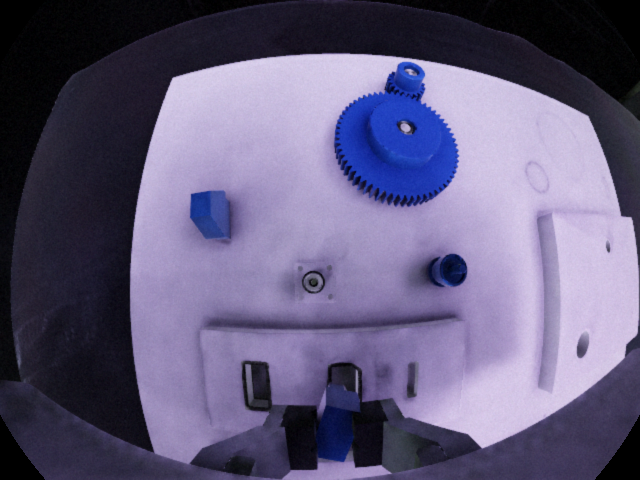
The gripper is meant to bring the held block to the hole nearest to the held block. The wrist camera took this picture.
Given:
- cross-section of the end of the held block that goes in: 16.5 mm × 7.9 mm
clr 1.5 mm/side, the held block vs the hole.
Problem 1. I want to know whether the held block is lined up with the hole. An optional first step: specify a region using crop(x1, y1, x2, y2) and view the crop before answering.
crop(270, 340, 380, 450)
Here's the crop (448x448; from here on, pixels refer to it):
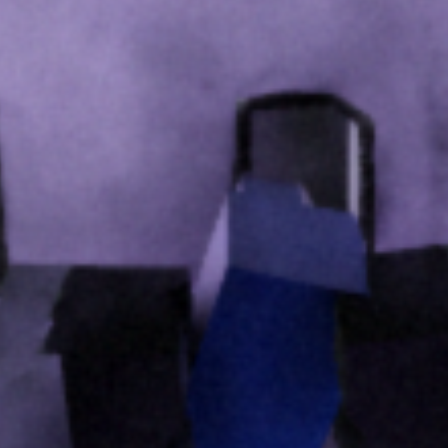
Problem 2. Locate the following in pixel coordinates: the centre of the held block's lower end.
(257, 247)
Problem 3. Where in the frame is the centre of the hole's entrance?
(305, 197)
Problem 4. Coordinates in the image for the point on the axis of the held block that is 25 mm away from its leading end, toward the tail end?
(264, 381)
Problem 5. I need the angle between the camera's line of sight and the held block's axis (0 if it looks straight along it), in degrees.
27 deg
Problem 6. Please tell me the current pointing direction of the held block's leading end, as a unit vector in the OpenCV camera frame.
[0.03, 0.17, 0.98]
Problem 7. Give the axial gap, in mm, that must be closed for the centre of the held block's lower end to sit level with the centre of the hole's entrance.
2.7 mm
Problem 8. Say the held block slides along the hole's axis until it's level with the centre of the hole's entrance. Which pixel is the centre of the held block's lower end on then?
(256, 236)
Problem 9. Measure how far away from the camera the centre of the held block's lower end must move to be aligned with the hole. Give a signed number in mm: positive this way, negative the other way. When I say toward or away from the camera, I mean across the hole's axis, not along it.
-3.8
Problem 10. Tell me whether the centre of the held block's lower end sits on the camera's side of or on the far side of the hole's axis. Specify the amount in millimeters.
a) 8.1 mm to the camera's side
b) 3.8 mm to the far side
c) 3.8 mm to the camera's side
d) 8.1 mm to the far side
b
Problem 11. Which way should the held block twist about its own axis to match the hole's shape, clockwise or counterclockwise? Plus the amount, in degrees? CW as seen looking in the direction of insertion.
counterclockwise, 16 deg
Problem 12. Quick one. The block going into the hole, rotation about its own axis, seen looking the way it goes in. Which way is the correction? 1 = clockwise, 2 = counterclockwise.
2
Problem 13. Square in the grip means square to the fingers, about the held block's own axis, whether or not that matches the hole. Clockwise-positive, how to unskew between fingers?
-18°
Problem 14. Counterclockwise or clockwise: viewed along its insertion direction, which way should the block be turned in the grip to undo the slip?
It should be turned counterclockwise in the grip.
